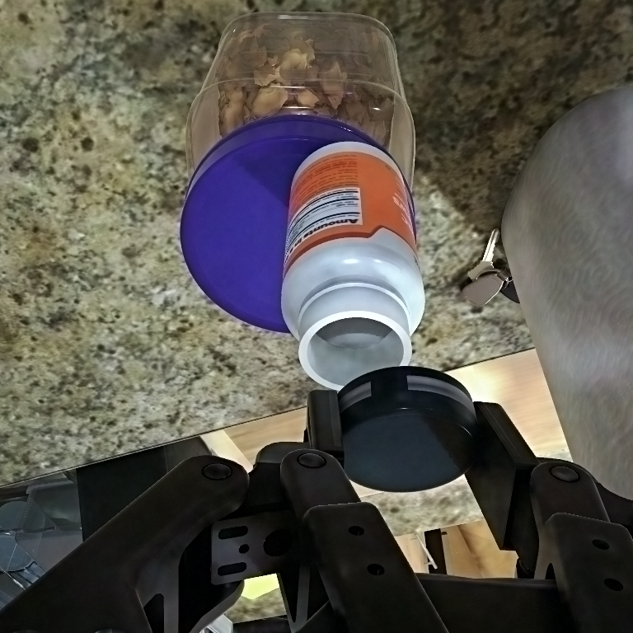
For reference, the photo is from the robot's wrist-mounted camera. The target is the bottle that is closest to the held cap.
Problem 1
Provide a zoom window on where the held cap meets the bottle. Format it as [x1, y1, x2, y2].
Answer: [210, 150, 590, 530]
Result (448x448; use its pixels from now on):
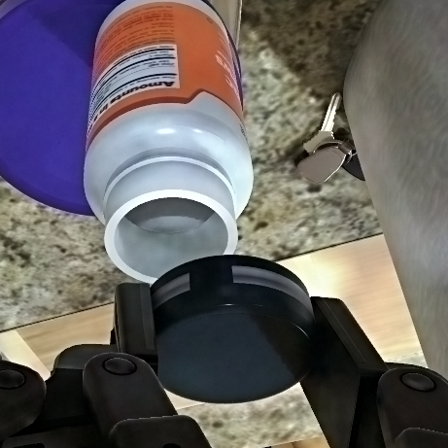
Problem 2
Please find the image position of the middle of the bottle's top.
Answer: (170, 240)
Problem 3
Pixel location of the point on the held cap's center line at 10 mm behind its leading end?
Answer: (228, 345)
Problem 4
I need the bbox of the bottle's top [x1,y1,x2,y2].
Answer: [103, 189, 238, 285]
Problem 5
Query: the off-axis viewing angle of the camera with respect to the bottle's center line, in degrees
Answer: 44 degrees
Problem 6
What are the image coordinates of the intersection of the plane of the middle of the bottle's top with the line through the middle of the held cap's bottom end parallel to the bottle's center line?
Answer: (214, 218)
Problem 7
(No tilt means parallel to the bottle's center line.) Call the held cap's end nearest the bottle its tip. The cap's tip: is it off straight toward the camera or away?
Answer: Toward, by 3°.
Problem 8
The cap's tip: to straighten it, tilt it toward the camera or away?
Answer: Away, by 3°.
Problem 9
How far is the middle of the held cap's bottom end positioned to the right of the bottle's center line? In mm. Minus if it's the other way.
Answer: +12.1
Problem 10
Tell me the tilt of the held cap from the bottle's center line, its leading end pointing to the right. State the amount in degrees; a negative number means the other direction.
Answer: 0
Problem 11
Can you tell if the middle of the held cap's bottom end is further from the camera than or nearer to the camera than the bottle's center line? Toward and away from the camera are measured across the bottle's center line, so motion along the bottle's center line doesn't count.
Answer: Nearer
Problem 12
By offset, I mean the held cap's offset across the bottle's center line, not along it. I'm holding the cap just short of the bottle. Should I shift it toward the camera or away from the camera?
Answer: I should shift it away from the camera.
